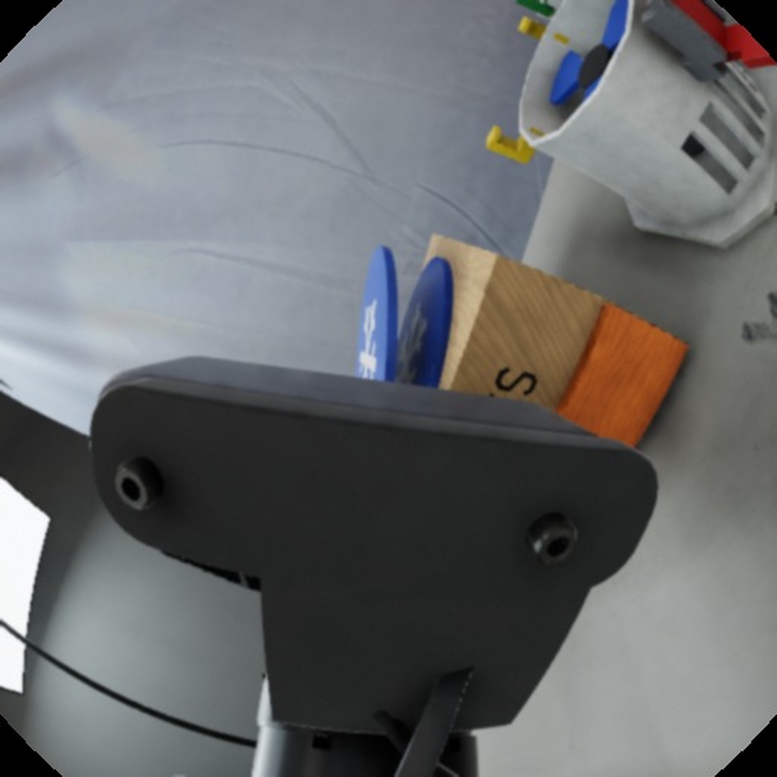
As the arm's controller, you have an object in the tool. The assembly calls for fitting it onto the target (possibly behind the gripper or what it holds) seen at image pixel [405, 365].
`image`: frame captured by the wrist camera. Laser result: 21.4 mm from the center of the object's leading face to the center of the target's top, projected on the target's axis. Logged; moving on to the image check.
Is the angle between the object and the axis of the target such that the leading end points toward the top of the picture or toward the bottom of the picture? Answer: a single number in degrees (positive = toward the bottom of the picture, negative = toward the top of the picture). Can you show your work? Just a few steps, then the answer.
Leading end at x=374, y=360
10 mm back along its center line: x=359, y=359
If it were straight, that would be at x=359, y=357
The difference has a component of 2.5 px toward the bottom of the picture
At about 1.52 px/mm, that's 2.5 / 1.52 = 1.6 mm
Its tail end leans asin(1.6 / 10) = 9° that way, so its leading end points toward the top of the picture
So: -9
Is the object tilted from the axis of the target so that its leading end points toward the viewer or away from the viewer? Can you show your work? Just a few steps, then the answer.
If it were straight, the object would be seen about 86° from end-on
It's seen about 82° from end-on
Its tail end leans 86 - 82 = 4° toward the viewer, so its leading end points away from the viewer
So: Away
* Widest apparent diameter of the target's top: 226 px
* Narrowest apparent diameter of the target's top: 41 px
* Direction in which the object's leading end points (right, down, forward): [0.98, 0.05, 0.18]
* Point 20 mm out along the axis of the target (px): x=376, y=358
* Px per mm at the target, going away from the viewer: 0.2
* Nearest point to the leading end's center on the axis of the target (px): x=374, y=357
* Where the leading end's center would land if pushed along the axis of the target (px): x=405, y=367
